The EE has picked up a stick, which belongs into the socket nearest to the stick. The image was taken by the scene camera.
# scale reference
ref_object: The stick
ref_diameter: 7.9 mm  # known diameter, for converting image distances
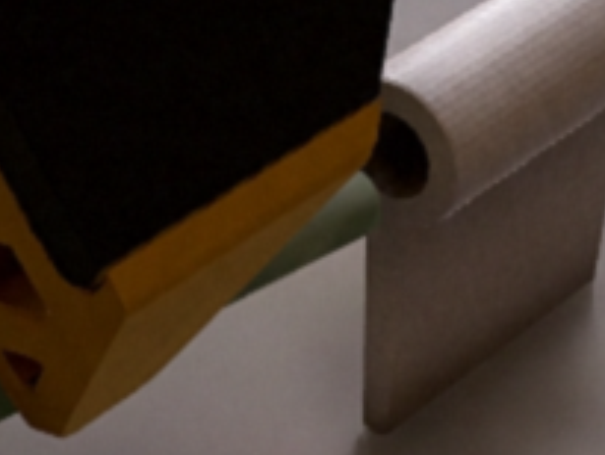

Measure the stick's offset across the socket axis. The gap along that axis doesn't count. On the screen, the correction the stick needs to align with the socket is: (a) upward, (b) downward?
(a) upward
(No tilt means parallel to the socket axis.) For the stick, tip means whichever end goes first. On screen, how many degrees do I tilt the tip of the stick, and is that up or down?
5°, up
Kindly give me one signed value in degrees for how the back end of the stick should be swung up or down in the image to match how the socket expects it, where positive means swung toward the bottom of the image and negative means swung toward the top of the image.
+5°
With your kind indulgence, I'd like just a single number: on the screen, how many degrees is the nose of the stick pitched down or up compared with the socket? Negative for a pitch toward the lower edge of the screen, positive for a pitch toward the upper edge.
-5°
